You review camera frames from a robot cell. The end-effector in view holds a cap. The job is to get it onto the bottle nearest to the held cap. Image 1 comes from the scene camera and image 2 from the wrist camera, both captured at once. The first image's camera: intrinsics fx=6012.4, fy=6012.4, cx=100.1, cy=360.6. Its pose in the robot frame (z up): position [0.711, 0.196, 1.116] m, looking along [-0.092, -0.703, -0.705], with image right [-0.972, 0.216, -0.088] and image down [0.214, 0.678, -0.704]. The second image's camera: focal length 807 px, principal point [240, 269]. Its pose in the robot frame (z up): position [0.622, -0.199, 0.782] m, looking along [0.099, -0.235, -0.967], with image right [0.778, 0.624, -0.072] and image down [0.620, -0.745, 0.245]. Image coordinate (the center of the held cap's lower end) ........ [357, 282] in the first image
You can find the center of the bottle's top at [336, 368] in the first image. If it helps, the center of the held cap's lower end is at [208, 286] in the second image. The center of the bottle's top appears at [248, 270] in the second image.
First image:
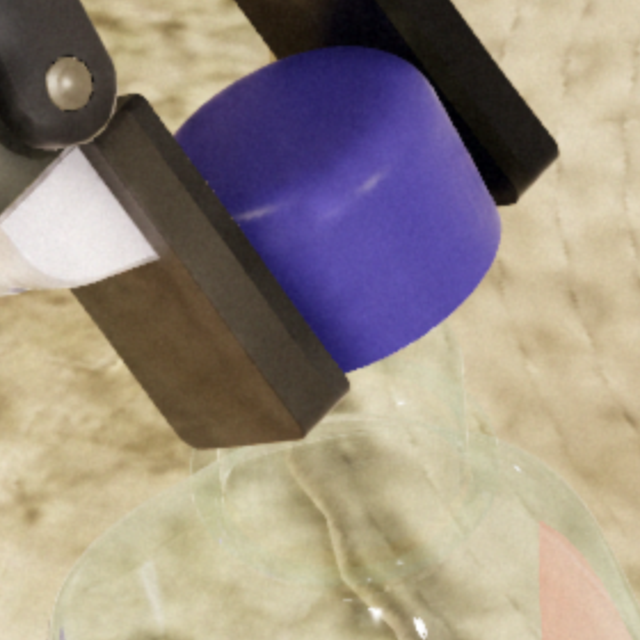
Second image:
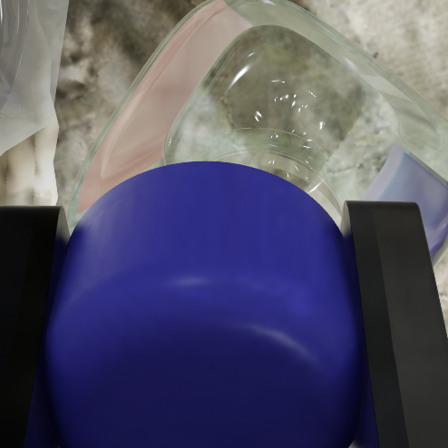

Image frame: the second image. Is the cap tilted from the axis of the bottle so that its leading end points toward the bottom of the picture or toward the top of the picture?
Up
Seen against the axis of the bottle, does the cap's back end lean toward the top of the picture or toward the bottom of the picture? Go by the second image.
Down
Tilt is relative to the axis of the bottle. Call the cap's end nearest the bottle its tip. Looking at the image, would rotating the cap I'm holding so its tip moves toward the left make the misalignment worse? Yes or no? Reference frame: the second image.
Yes
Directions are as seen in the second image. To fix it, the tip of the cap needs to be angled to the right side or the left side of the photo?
It needs to be angled to the right side.
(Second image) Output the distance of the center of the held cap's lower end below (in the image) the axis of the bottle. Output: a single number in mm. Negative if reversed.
-0.5
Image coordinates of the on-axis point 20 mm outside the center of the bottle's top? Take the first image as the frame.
[324, 224]
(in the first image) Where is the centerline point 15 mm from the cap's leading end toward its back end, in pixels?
[296, 166]
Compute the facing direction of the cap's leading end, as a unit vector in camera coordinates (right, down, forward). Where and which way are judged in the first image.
[0.42, 0.75, 0.51]
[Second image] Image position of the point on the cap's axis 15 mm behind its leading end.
[205, 384]
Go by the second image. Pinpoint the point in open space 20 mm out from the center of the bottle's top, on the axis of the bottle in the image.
[235, 322]
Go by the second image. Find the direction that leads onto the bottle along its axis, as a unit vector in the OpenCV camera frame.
[0.07, -0.24, 0.97]
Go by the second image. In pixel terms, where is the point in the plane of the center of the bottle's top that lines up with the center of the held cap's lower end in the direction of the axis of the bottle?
[216, 266]
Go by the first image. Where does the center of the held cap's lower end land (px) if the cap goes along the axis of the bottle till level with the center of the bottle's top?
[363, 348]
